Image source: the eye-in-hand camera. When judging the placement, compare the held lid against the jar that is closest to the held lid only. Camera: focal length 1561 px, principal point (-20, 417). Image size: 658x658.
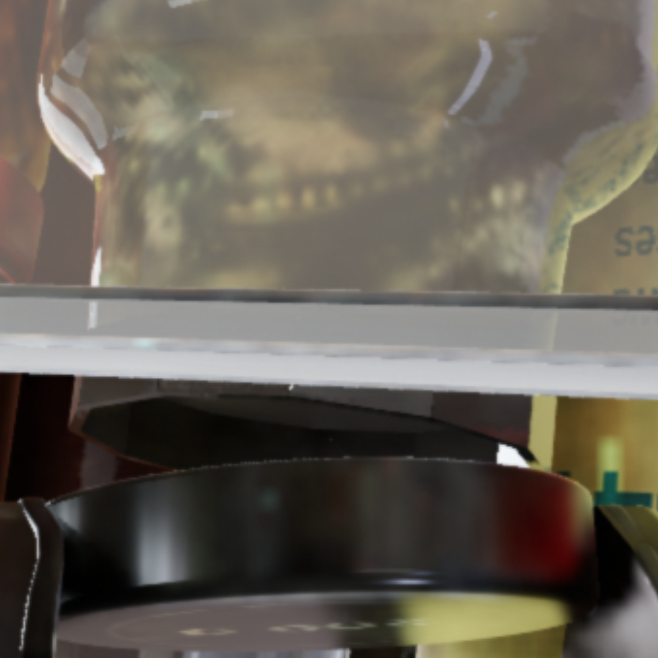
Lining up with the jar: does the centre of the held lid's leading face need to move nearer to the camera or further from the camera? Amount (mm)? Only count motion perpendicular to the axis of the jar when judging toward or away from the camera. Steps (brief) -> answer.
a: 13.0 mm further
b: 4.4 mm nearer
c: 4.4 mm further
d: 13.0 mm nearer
Leading end at (298, 515), jar at (299, 454)
Gap along the axis ≈ 7.4 mm
Pushed straight on, it lands at (306, 447)
Its miss has a component of 7.9 px nearer to the camera
Scale that way ≈ 1.81 px/mm
Offset = 7.9 / 1.81 = 4.4 mm
=> c
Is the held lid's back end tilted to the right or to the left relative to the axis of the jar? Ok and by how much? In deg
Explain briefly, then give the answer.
Leading end at (298, 515)
10 mm back along its center line: (304, 608)
If it were straight, that would be at (287, 607)
The difference has a component of 16.8 px to the right
At about 9.65 px/mm, that's 16.8 / 9.65 = 1.7 mm
Its back end leans asin(1.7 / 10) = 10° that way, so its leading end points to the left
=> 10° right
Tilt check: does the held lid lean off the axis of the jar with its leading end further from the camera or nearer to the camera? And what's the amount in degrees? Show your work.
Leading end at (298, 515)
10 mm back along its center line: (304, 608)
If it were straight, that would be at (287, 607)
The difference has a component of 0.2 px nearer to the camera
At about 0.97 px/mm, that's 0.2 / 0.97 = 0.2 mm
Its back end leans asin(0.2 / 10) = 1° that way, so its leading end points further from the camera
=> 1° further
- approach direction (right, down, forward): [0.16, -0.97, 0.19]
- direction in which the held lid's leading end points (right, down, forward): [-0.01, -0.97, 0.24]
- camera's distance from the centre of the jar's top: 17.7 cm
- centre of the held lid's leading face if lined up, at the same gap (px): (291, 520)
